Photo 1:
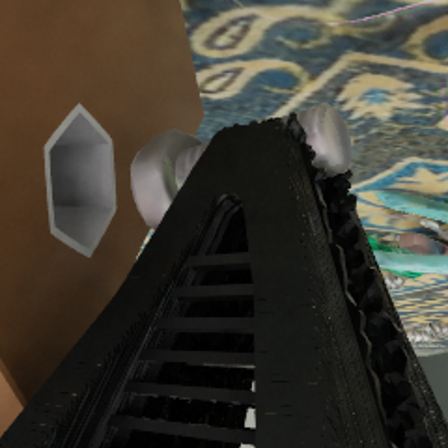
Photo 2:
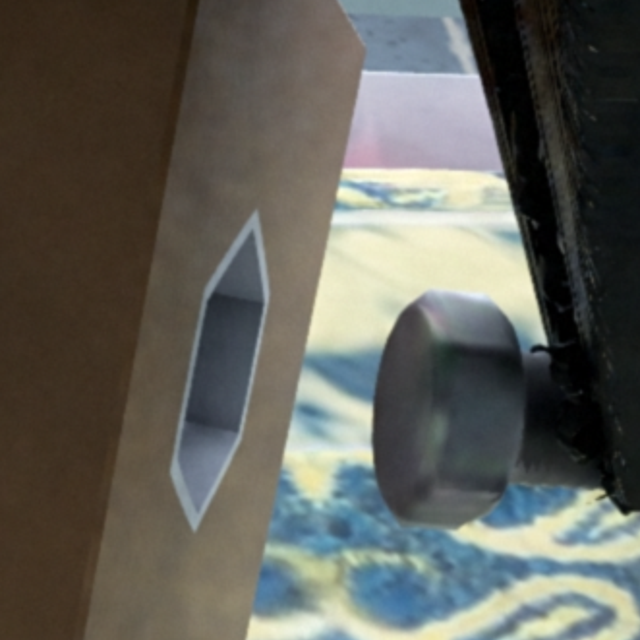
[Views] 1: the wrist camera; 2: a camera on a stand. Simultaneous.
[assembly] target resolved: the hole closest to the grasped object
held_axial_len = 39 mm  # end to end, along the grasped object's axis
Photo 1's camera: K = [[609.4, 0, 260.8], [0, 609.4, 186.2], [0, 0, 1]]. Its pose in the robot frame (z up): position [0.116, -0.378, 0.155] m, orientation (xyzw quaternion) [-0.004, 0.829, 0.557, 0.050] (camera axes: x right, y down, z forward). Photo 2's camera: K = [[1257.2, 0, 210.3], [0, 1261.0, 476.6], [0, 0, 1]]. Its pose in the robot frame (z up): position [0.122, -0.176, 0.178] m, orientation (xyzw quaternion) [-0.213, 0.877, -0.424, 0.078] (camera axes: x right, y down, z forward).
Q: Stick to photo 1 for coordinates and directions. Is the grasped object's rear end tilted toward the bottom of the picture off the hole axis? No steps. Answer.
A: no
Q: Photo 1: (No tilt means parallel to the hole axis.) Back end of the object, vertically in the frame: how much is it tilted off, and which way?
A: 13.9°, up
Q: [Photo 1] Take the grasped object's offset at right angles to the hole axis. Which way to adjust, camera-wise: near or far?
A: Near.
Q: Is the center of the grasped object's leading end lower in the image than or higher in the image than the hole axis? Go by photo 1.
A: lower
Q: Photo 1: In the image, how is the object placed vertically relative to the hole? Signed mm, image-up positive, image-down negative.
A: -2 mm
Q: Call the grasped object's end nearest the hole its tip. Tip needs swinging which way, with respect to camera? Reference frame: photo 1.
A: Toward the camera.
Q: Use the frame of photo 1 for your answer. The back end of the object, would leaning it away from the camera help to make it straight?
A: Yes
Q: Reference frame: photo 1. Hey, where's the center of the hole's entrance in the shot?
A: x=84, y=181
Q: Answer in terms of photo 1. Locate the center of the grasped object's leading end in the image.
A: x=163, y=190
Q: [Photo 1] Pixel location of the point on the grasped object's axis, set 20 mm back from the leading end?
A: x=247, y=164
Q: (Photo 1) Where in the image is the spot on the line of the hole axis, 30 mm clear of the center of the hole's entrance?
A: x=227, y=182
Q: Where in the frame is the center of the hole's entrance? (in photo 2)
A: x=224, y=374
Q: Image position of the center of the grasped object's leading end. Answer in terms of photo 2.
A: x=399, y=408
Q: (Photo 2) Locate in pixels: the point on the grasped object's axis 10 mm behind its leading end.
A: x=505, y=416
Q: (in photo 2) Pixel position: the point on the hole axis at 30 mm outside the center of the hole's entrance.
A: x=545, y=443
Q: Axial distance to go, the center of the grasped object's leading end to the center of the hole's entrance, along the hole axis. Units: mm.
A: 17 mm
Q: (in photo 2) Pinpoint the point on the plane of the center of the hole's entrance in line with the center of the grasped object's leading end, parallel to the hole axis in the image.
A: x=221, y=370
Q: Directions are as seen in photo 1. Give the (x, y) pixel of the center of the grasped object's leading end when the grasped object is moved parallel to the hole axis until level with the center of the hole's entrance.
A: x=86, y=189
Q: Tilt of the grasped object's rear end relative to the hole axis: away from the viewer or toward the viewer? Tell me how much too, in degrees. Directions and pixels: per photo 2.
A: away, 21.6°
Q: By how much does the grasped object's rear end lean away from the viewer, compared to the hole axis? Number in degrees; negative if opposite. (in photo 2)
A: 21.6
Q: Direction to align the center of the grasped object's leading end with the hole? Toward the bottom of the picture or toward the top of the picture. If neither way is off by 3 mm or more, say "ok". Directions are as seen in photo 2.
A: ok
